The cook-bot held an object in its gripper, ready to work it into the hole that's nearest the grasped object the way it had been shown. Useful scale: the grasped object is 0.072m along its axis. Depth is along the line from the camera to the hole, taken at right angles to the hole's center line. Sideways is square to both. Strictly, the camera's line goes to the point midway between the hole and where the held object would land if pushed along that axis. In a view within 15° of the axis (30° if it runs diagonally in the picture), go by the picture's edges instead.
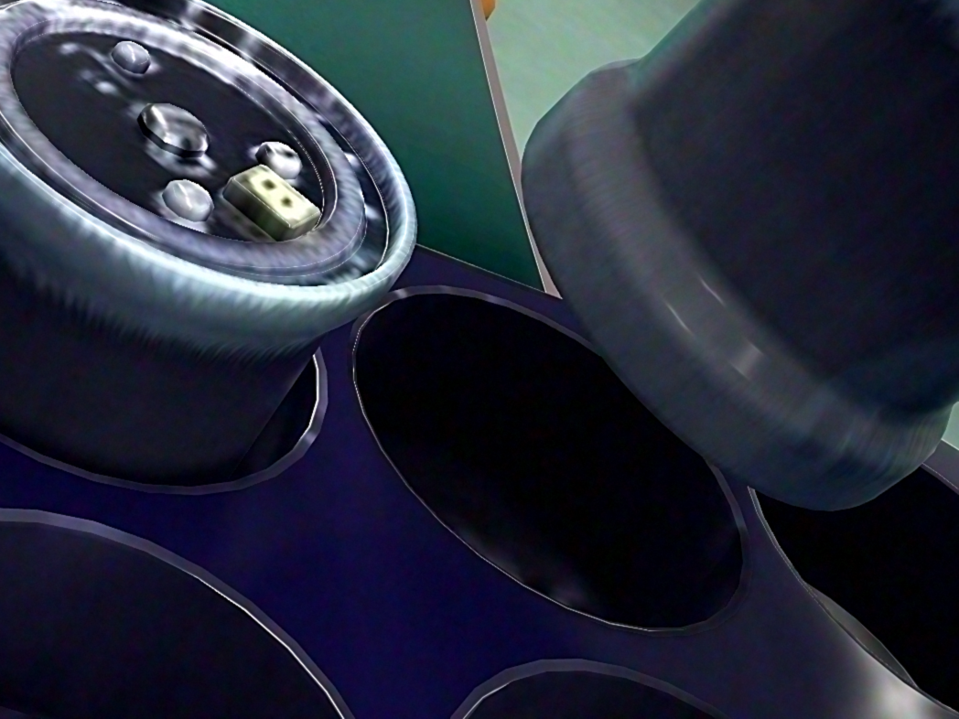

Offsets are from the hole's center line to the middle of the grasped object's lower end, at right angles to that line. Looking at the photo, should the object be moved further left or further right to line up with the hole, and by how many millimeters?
Further left, 5.0 mm

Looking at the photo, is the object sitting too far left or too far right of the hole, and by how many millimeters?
Too far right, 5.0 mm

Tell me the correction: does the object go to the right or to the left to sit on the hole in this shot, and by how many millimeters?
To the left, 5.0 millimeters

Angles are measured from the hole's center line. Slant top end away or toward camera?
away

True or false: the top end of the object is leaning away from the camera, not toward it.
False

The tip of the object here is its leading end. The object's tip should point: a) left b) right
b

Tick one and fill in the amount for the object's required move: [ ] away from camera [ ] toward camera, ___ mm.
Away from camera, 12.2 mm

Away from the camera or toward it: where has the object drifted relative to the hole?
Toward it

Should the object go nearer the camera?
No
